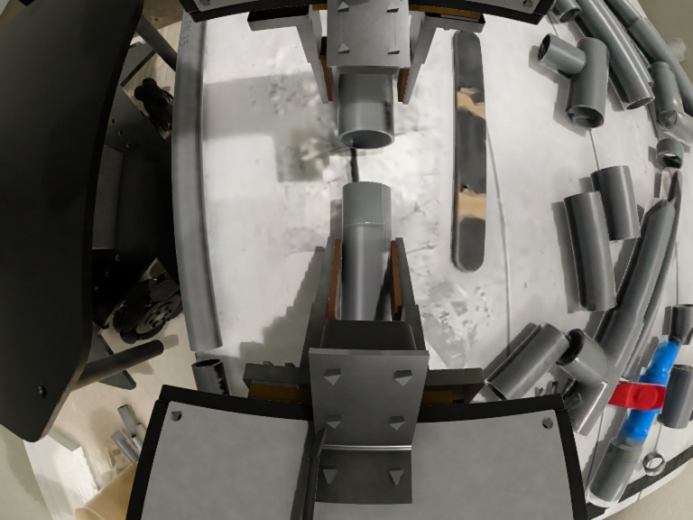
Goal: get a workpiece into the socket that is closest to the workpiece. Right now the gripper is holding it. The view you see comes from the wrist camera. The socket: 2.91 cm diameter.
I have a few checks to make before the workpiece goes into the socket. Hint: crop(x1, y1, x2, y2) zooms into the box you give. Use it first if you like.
crop(230, 100, 510, 380)
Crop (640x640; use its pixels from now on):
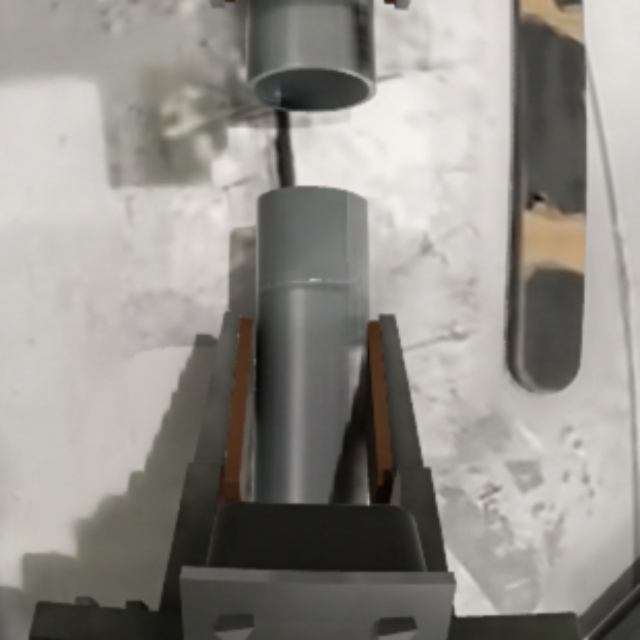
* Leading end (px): (312, 203)
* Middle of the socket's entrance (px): (311, 89)
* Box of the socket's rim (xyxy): [253, 66, 369, 108]
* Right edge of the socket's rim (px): (370, 90)
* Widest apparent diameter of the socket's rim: 116 px
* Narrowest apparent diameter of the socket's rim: 41 px
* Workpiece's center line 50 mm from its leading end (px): (307, 412)
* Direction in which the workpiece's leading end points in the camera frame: [0.03, -1.00, 0.09]
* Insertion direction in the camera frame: [0.01, -1.00, 0.00]
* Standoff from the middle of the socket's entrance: 30.1 mm
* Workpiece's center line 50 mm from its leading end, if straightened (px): (310, 412)
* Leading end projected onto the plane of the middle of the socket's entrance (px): (311, 86)
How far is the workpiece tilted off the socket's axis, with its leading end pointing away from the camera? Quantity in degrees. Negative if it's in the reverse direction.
+5
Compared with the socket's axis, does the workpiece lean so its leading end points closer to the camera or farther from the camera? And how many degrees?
Farther, 5°
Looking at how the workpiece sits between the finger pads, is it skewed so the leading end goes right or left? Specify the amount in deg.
0°
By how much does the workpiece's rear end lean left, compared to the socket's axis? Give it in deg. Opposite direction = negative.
+1
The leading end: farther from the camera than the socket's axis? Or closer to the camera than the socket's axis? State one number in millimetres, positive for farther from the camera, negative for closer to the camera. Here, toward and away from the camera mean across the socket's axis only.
-1.7
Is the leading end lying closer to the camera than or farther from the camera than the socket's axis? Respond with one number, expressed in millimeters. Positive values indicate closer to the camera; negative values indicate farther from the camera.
+1.7
